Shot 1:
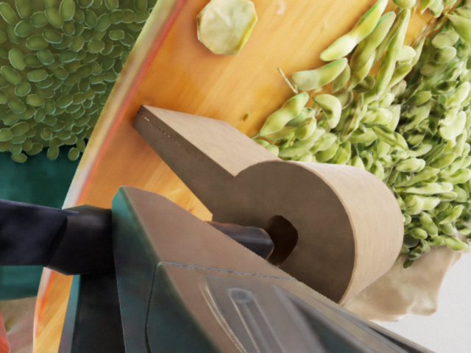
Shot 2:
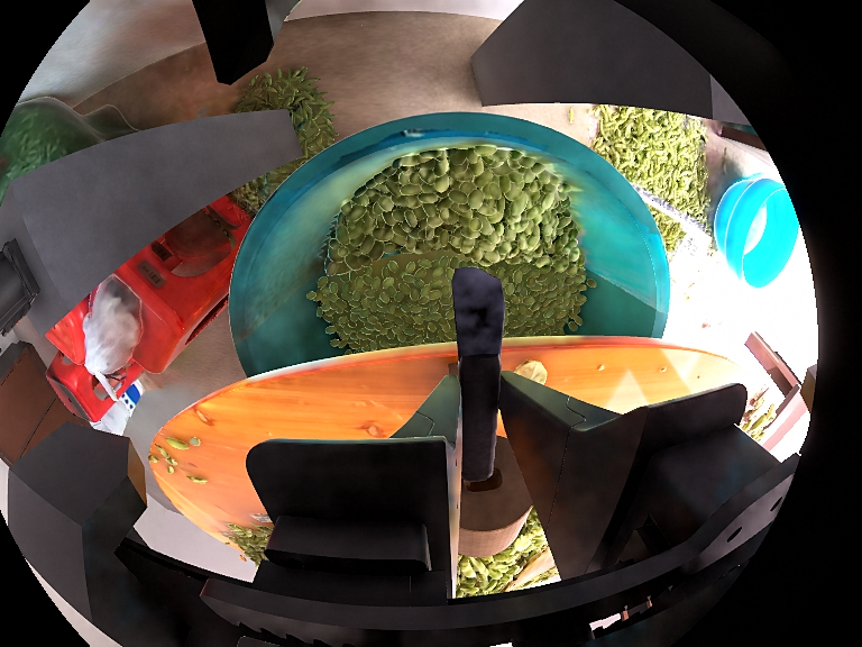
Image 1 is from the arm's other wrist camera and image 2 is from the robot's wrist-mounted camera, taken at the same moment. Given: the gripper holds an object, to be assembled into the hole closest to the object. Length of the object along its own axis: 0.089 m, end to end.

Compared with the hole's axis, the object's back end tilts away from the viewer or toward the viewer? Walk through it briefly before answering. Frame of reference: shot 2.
If it were straight, the object would be seen about 25° from end-on
It's seen about 39° from end-on
Its back end leans 39 - 25 = 14° away from the viewer, so its leading end points toward the viewer
=> Away
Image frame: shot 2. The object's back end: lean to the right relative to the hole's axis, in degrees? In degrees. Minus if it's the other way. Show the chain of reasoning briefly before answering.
Leading end at (475, 477)
50 mm back along its center line: (479, 382)
If it were straight, that would be at (478, 407)
The difference has a component of 0.2 px to the right
At about 3.13 px/mm, that's 0.2 / 3.13 = 0.1 mm
Its back end leans asin(0.1 / 50) = 0° that way
=> 0
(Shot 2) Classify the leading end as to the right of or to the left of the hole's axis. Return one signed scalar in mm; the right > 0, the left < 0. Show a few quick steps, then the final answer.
Leading end at (475, 477), hole at (483, 479)
Gap along the axis ≈ 2.5 mm
Pushed straight in, it lands at (475, 480)
Its miss has a component of 7.4 px to the left
Scale that way ≈ 2.31 px/mm
Offset = 7.4 / 2.31 = 3.2 mm
=> -3.2
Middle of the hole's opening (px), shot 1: (273, 242)
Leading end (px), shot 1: (263, 252)
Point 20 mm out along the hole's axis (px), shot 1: (234, 253)
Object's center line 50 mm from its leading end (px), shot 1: (108, 240)
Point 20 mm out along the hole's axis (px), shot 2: (485, 457)
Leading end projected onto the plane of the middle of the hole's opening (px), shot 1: (268, 250)
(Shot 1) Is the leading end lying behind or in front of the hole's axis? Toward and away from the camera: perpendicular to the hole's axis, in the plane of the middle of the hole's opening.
Behind
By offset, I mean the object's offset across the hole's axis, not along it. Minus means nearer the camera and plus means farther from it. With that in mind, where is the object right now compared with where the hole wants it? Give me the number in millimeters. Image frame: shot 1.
+2.7 mm
